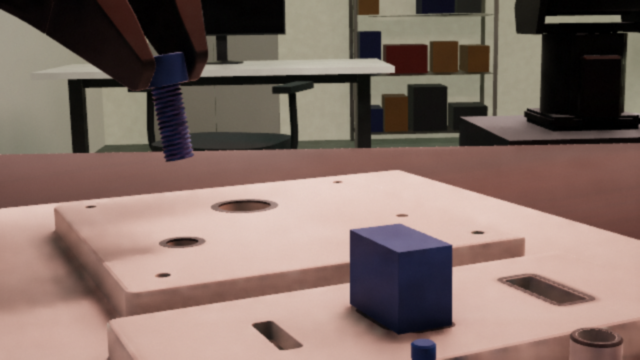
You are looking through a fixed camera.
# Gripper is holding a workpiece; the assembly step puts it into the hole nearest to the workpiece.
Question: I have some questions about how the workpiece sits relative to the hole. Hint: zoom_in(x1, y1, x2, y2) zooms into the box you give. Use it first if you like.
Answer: zoom_in(40, 20, 300, 280)
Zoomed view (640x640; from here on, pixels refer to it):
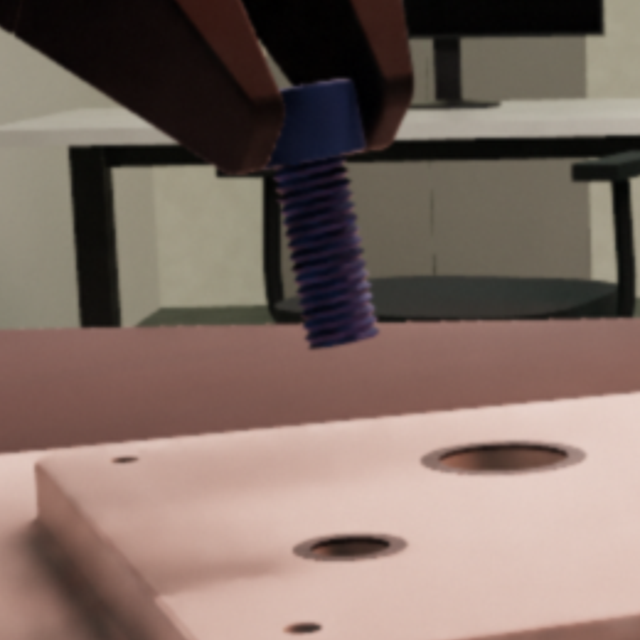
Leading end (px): (343, 341)
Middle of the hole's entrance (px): (350, 546)
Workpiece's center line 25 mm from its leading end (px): (297, 114)
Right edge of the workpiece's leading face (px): (380, 333)
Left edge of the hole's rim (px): (309, 548)
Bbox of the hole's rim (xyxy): [310, 537, 390, 556]
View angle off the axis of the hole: 76 degrees
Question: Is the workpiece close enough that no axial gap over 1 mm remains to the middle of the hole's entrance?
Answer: No
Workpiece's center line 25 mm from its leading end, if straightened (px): (333, 111)
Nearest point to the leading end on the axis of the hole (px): (341, 340)
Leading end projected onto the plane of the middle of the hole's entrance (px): (352, 547)
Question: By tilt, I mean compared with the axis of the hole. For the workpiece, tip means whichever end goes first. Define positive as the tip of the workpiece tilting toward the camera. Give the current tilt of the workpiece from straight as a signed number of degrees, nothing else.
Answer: 3
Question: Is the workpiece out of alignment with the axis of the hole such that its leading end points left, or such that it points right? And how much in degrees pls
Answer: Right, 9 degrees
